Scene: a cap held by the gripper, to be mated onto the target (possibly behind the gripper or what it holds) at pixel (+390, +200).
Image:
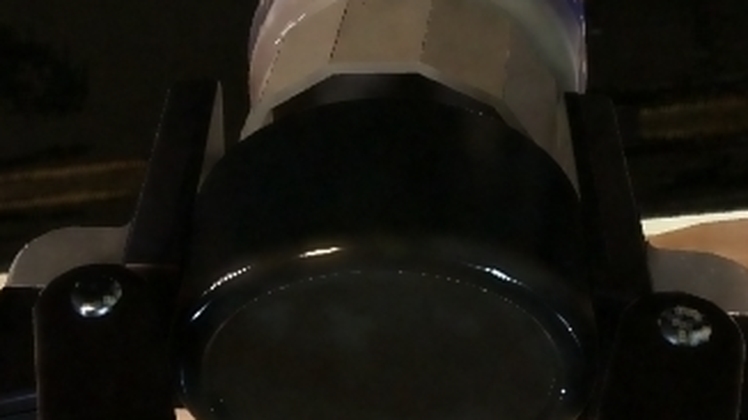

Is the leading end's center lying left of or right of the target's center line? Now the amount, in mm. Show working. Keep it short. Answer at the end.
Leading end at x=389, y=231, target at x=390, y=200
Gap along the axis ≈ 5.2 mm
Pushed straight on, it lands at x=395, y=204
Its miss has a component of 5.6 px right
Scale that way ≈ 8.42 px/mm
Offset = 5.6 / 8.42 = 0.7 mm
Answer: Right, 0.7 mm
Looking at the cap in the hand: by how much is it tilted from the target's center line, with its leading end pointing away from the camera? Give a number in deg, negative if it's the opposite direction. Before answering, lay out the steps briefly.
If it were straight, the cap would be seen about 40° from end-on
It's seen about 49° from end-on
Its back end leans 49 - 40 = 9° farther from the camera, so its leading end points closer to the camera
Answer: -9
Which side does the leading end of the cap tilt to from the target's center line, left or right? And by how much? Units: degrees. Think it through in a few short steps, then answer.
Leading end at x=389, y=231
20 mm back along its center line: x=383, y=376
If it were straight, that would be at x=364, y=352
The difference has a component of 23.7 px right
At about 9.66 px/mm, that's 23.7 / 9.66 = 2.5 mm
Its back end leans asin(2.5 / 20) = 7° that way, so its leading end points left
Answer: Left, 7°
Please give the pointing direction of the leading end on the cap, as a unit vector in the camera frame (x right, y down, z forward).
[0.07, -0.70, 0.71]
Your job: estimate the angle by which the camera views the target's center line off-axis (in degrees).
38°
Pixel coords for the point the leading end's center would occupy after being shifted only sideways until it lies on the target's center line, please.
x=384, y=227
